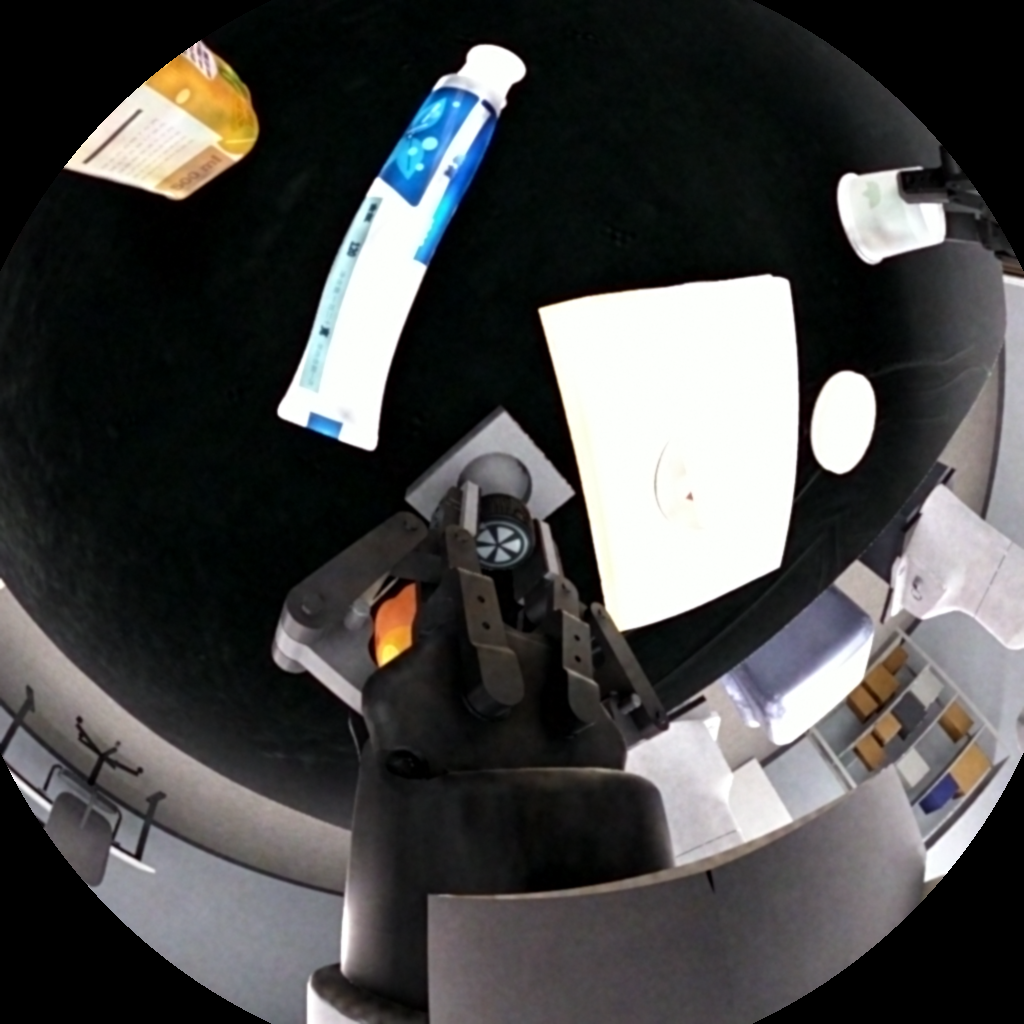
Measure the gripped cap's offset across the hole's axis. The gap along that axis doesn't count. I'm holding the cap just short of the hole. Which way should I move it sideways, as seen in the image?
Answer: Right.
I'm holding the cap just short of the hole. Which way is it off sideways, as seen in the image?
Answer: Left.
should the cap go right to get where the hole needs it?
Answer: yes
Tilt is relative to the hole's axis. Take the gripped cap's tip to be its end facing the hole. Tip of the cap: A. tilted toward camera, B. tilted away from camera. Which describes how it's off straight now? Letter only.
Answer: A
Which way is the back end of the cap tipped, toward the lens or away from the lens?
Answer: Away from the lens
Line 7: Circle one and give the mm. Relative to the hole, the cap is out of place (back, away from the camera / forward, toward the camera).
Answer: Back, away from the camera, 9.6 mm
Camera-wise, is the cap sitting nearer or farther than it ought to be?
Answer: farther
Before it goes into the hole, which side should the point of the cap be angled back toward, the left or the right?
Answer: It should be angled back toward the left.
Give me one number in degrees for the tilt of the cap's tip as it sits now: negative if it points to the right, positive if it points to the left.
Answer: -8.9°
